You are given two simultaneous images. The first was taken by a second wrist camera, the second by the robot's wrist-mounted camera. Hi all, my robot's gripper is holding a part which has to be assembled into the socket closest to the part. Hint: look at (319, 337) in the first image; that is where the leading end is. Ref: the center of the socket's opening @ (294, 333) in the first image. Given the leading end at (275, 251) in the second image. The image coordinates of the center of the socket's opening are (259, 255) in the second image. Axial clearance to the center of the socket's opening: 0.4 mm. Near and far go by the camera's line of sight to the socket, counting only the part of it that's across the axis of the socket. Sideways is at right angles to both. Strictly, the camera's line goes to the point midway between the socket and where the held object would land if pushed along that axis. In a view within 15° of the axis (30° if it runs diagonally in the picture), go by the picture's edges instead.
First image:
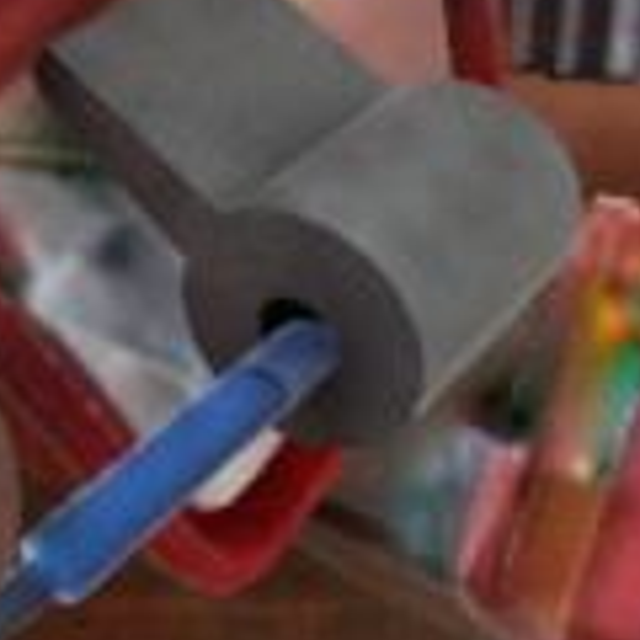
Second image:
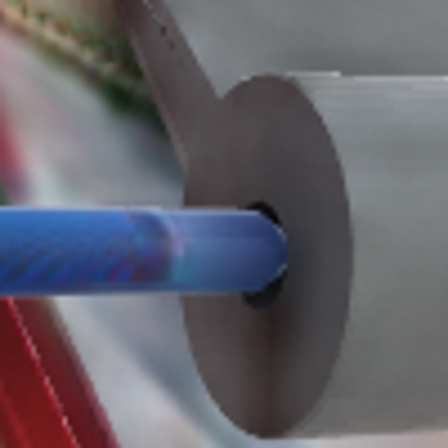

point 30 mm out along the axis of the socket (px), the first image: (159, 450)
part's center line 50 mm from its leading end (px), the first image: (70, 552)
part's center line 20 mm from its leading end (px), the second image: (86, 251)
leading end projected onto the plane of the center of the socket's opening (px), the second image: (279, 251)
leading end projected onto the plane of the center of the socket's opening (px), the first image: (321, 336)
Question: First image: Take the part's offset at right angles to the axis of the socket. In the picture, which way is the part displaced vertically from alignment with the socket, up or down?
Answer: Down
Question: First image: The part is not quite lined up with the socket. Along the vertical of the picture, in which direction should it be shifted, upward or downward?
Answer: Upward
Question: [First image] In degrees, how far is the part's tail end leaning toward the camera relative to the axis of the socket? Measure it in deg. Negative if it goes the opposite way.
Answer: -1
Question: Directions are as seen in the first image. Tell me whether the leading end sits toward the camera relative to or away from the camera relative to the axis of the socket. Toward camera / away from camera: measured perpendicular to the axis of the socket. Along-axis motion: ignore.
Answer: toward
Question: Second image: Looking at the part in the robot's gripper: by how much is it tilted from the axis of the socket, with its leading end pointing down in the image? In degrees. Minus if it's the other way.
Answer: 0
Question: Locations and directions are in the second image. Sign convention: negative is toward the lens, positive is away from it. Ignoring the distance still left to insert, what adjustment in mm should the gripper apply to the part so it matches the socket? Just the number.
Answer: 4.0
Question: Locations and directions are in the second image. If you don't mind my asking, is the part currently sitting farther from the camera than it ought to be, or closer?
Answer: closer
